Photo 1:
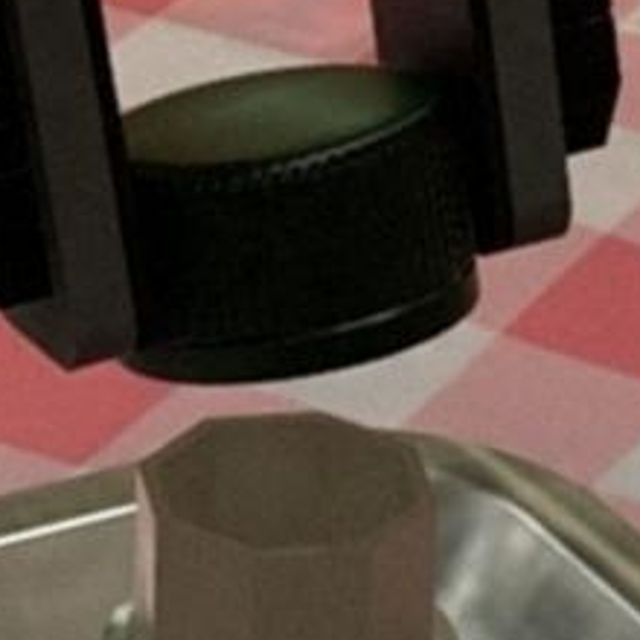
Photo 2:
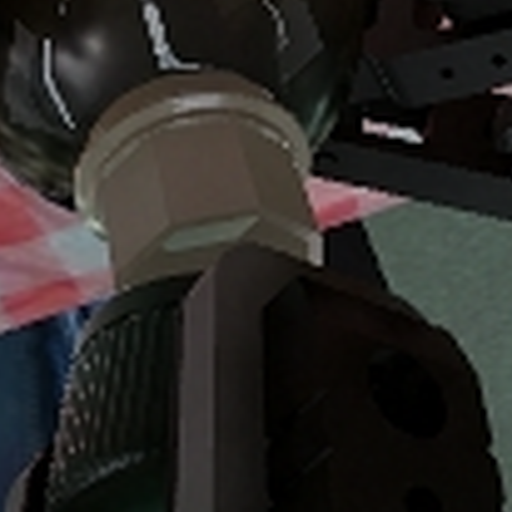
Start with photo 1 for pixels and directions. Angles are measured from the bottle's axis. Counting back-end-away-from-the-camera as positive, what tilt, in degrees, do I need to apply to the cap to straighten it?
-11 degrees
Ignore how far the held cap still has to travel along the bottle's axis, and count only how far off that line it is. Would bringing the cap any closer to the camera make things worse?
No
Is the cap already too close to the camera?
No
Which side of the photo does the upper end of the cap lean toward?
The left.
